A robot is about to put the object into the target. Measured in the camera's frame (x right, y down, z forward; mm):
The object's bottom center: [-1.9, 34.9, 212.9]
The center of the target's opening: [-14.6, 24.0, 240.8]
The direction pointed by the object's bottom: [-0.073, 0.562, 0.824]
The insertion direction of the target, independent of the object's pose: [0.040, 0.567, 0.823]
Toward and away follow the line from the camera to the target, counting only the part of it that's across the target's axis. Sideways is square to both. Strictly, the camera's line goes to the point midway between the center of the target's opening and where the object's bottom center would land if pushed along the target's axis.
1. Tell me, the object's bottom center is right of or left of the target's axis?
right
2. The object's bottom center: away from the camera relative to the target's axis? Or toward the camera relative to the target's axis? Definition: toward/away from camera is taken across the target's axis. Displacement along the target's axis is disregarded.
toward
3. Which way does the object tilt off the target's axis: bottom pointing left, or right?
left
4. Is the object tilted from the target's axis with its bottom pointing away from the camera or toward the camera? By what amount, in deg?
1° away
